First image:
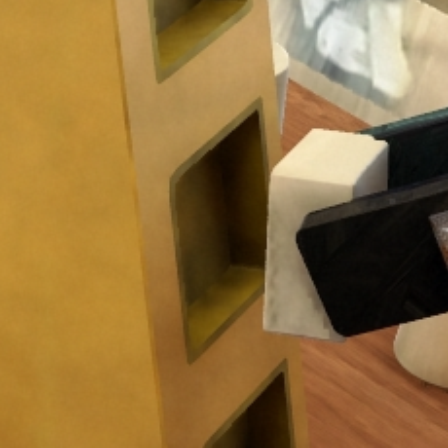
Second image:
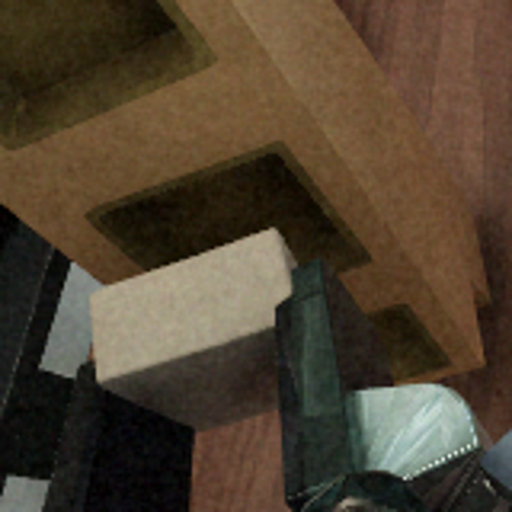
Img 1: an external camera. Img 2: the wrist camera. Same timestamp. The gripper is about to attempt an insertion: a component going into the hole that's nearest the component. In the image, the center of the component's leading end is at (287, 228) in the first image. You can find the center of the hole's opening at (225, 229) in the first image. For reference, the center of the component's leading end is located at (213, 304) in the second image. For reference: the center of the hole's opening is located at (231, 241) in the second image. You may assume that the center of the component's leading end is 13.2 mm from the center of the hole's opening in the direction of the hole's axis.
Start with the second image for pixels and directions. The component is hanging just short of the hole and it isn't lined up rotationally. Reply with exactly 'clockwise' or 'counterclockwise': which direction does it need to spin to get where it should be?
counterclockwise

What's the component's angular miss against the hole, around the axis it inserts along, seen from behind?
9.8 degrees clockwise

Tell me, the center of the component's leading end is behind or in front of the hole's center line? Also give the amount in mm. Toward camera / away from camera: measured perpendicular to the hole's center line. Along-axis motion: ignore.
In front, 1.3 mm

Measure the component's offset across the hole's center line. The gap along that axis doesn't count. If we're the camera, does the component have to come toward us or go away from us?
away from us

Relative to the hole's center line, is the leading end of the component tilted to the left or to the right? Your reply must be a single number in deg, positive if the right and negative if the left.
-11.5

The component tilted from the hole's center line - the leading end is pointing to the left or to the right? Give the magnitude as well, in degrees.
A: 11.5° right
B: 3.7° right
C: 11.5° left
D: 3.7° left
C

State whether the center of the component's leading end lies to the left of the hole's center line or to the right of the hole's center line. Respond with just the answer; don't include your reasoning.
Left

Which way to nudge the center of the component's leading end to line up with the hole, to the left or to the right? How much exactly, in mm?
Right, 2.6 mm

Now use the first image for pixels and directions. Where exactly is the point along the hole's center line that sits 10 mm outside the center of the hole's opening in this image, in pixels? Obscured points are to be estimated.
(276, 235)

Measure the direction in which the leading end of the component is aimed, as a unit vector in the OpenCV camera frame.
[-0.95, -0.10, 0.30]

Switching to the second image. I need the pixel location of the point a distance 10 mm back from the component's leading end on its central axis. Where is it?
(223, 360)

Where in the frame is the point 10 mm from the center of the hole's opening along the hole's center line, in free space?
(230, 292)

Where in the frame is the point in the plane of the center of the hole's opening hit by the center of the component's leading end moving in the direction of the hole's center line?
(216, 236)

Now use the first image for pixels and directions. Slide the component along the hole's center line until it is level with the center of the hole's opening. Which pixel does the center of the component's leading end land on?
(220, 219)

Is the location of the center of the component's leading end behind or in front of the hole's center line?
In front
